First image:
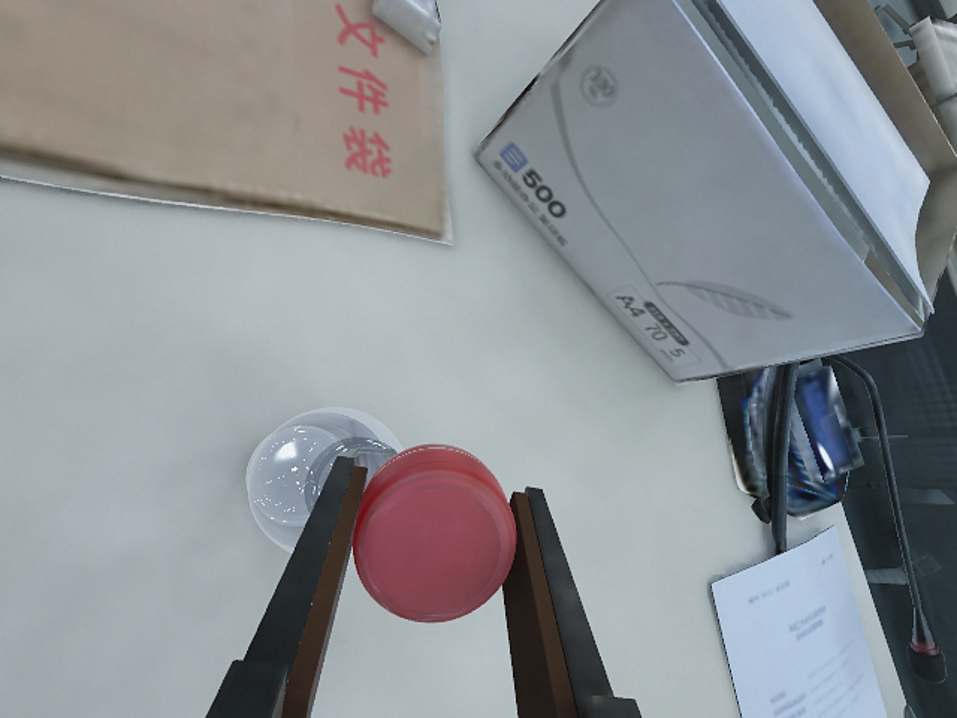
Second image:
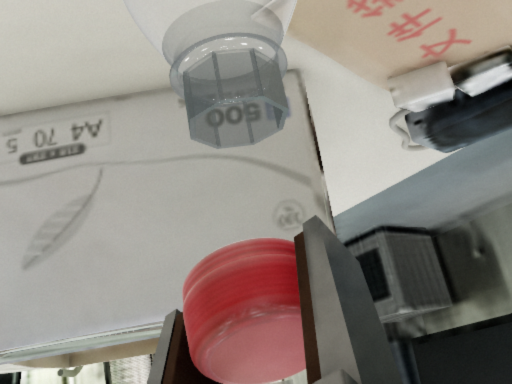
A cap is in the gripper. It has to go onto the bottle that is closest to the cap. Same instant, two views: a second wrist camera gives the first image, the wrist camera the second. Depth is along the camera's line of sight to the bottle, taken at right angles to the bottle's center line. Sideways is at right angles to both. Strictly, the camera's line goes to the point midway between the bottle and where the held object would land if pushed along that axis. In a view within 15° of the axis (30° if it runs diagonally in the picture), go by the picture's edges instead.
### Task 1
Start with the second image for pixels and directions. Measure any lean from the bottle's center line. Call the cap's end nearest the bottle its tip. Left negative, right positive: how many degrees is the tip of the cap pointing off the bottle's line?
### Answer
-3°
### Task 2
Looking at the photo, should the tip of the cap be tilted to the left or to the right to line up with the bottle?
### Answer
To the right.
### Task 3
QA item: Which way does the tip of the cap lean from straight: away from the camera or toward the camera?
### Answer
The tip leans 24° away from the camera.
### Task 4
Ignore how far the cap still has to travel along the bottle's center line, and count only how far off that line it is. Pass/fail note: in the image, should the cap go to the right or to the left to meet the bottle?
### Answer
To the right
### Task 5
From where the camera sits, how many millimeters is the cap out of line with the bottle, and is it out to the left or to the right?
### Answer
3.9 mm, to the left
